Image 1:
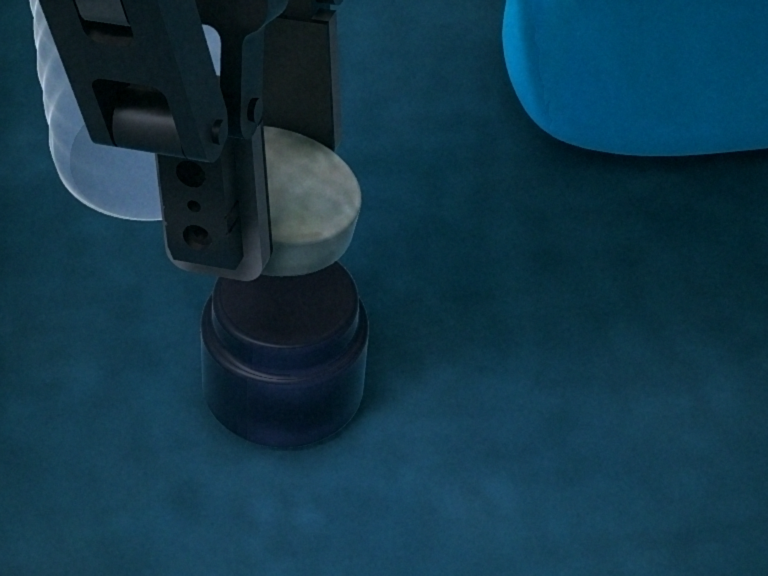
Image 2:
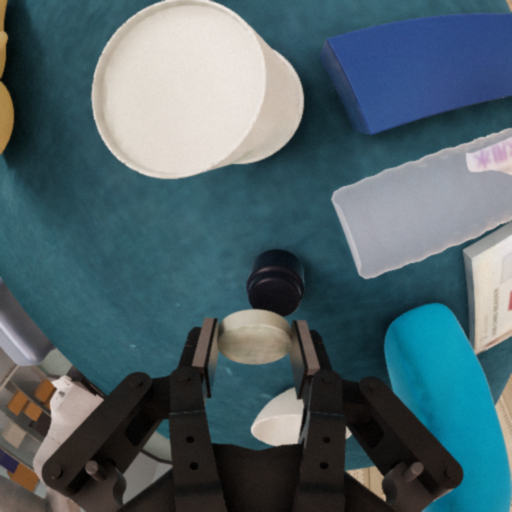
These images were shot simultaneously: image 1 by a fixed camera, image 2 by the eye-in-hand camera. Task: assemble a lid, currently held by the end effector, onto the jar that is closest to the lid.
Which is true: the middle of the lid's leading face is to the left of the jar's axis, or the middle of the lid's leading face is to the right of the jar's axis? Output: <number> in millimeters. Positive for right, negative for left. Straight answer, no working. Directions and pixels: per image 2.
-8.2
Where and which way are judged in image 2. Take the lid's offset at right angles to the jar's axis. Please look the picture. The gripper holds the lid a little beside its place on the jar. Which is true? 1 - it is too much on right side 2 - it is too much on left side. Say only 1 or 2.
2
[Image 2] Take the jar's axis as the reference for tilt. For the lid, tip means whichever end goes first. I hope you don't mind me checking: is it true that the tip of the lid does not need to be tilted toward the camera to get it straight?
Yes
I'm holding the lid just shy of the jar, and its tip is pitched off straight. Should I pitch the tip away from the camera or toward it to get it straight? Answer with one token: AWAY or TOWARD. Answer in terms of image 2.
AWAY
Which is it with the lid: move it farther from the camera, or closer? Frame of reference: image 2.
Move it farther from the camera, 2.3 mm.
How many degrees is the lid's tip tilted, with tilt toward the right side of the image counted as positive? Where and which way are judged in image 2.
-9°
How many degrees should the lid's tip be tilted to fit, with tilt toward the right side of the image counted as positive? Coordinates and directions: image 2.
9°
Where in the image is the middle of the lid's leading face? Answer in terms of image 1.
(264, 216)
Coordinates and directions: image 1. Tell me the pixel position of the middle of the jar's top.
(285, 293)
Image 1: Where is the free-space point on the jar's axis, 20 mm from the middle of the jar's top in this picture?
(287, 234)
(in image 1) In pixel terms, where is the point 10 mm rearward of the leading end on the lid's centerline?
(273, 182)
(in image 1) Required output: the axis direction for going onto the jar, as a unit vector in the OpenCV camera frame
[-0.05, 0.67, 0.74]
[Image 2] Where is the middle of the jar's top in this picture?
(273, 300)
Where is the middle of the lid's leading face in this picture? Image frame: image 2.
(254, 331)
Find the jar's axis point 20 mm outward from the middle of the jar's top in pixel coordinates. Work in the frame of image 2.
(270, 321)
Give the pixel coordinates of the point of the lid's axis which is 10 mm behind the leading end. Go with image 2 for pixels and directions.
(254, 347)
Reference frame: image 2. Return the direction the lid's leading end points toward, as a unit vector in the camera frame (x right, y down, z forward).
[-0.01, -0.61, 0.79]
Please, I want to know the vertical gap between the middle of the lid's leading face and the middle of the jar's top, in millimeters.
32.6
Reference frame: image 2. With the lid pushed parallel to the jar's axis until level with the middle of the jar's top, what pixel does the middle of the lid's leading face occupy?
(261, 295)
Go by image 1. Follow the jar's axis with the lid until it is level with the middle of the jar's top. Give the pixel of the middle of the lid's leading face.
(262, 313)
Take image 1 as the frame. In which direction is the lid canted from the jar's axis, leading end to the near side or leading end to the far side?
near side
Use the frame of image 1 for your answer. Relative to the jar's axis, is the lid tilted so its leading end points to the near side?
yes
